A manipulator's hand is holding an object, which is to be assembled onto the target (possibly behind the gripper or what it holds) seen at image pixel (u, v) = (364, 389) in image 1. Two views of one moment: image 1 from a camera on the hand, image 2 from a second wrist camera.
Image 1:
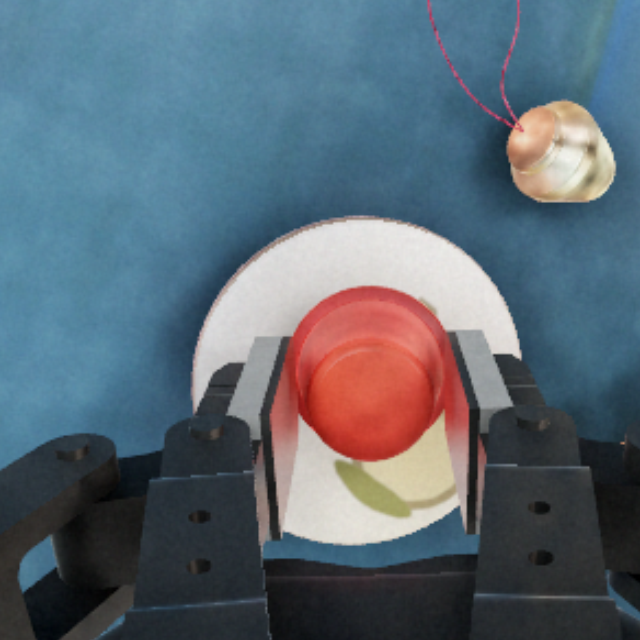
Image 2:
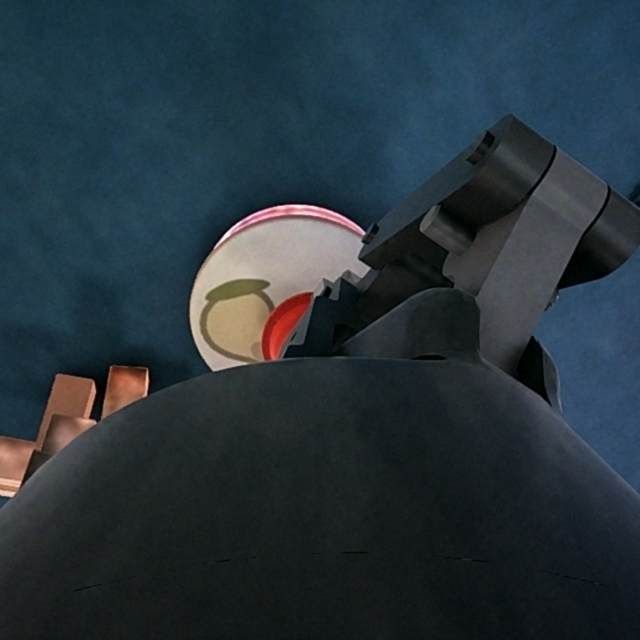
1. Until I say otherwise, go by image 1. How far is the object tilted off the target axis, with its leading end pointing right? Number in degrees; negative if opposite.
+11
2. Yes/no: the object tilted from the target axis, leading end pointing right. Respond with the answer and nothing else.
Yes
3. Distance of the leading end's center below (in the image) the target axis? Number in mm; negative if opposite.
-6
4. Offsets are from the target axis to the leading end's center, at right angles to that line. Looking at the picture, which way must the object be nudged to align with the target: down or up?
Down
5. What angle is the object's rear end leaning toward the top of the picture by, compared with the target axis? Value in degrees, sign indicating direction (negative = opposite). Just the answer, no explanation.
0
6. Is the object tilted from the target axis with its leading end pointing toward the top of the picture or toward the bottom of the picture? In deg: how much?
0°
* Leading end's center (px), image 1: [370, 368]
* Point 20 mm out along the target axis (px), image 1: [384, 414]
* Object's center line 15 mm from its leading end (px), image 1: [370, 386]
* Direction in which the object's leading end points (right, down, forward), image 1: [0.04, -0.14, 0.99]
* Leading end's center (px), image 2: [312, 340]
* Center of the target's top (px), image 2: [297, 321]
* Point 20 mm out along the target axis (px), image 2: [297, 352]
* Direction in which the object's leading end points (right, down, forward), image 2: [-0.16, -0.32, 0.93]
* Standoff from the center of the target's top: 7 mm
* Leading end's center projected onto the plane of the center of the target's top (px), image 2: [311, 330]
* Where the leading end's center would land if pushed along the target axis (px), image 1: [363, 361]
